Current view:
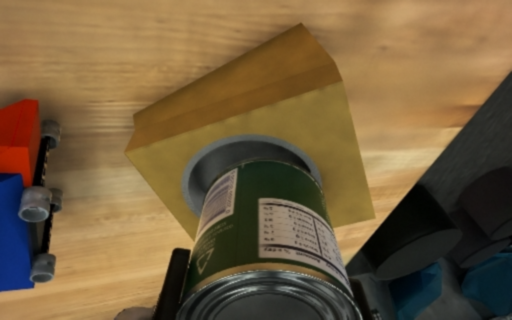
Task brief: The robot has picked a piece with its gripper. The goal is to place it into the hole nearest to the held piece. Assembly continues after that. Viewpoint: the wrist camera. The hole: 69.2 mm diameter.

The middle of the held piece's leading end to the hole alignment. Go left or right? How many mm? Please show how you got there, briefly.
Leading end at (264, 210), hole at (251, 191)
Gap along the axis ≈ 8.2 mm
Pushed straight in, it lands at (263, 199)
Its miss has a component of 12.5 px right
Scale that way ≈ 1.8 px/mm
Offset = 12.5 / 1.8 = 6.9 mm
Final answer: left, 6.9 mm

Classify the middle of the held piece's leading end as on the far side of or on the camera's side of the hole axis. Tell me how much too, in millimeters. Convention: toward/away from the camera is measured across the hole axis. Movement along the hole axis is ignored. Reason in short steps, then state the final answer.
Leading end at (264, 210), hole at (251, 191)
Gap along the axis ≈ 8.2 mm
Pushed straight in, it lands at (263, 199)
Its miss has a component of 8.3 px away from the camera
Scale that way ≈ 1.28 px/mm
Offset = 8.3 / 1.28 = 6.5 mm
Final answer: far side, 6.5 mm

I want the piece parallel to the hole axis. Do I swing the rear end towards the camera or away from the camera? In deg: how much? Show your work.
If it were straight, the piece would be seen about 48° from end-on
It's seen about 36° from end-on
Its rear end leans 48 - 36 = 12° towards the camera, so its leading end points away from the camera
Final answer: away, 12 degrees
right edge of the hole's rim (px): (314, 191)
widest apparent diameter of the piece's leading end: 122 px
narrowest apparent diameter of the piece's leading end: 100 px
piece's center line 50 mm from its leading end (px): (266, 282)
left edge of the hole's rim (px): (188, 191)
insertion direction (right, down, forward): [0.00, -0.63, 0.78]
